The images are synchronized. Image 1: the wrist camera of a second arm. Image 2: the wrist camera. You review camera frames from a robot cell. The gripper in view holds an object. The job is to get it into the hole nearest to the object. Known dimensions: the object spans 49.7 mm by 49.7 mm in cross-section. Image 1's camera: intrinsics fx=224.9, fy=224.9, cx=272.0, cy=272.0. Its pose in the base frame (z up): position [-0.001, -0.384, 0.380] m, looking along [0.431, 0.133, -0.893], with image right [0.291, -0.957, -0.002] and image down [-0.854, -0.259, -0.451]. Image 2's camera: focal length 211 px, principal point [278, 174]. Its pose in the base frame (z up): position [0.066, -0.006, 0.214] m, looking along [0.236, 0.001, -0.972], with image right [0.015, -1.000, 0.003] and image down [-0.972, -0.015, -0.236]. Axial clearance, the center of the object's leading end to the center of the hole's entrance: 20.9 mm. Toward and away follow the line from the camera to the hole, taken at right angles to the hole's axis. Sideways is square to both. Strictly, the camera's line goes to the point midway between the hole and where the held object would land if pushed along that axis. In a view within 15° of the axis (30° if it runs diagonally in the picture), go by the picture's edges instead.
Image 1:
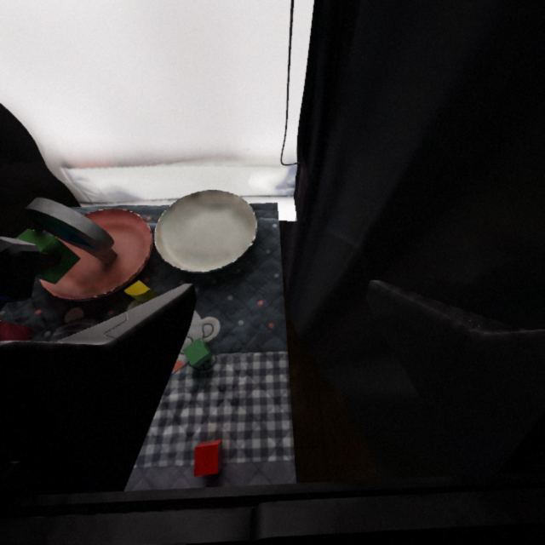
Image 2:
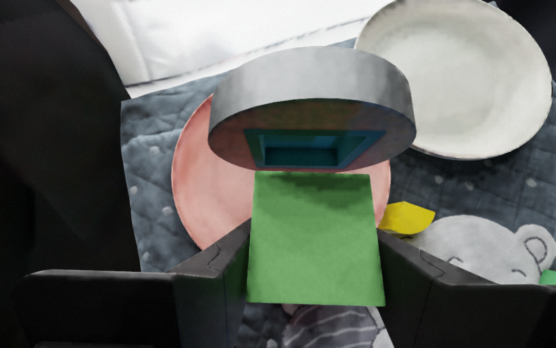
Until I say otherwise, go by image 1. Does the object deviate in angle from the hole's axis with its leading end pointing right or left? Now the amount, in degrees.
5° right
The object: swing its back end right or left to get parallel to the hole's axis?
Right
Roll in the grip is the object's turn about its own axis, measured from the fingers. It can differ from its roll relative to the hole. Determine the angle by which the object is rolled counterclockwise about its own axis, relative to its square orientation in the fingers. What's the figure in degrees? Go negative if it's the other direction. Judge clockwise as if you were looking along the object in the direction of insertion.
-1
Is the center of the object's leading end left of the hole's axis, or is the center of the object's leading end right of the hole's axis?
Left
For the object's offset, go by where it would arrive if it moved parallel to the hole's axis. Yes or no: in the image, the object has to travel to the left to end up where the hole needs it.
No
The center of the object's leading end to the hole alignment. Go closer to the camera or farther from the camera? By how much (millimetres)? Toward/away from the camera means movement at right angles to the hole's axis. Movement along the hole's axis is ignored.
1.5 mm farther
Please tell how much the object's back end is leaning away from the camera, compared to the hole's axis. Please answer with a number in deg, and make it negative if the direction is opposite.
-3
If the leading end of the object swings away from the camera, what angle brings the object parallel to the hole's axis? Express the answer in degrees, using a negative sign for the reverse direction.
-3
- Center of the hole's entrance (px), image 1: [68, 235]
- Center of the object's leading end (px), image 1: [55, 244]
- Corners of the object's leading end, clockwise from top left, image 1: [27, 228], [56, 237], [81, 258], [55, 250]
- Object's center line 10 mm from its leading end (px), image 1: [50, 249]
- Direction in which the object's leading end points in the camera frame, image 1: [0.30, -0.80, 0.52]
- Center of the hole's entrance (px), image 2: [305, 153]
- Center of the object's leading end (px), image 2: [304, 187]
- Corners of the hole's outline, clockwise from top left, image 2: [258, 134], [367, 136], [337, 166], [264, 165]
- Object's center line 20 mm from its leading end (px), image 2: [305, 225]
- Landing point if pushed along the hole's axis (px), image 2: [304, 151]
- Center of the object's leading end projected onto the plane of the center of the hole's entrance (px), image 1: [65, 233]
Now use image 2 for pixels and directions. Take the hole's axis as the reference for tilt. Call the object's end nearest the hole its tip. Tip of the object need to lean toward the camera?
Yes
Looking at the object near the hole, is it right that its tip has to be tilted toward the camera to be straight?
Yes
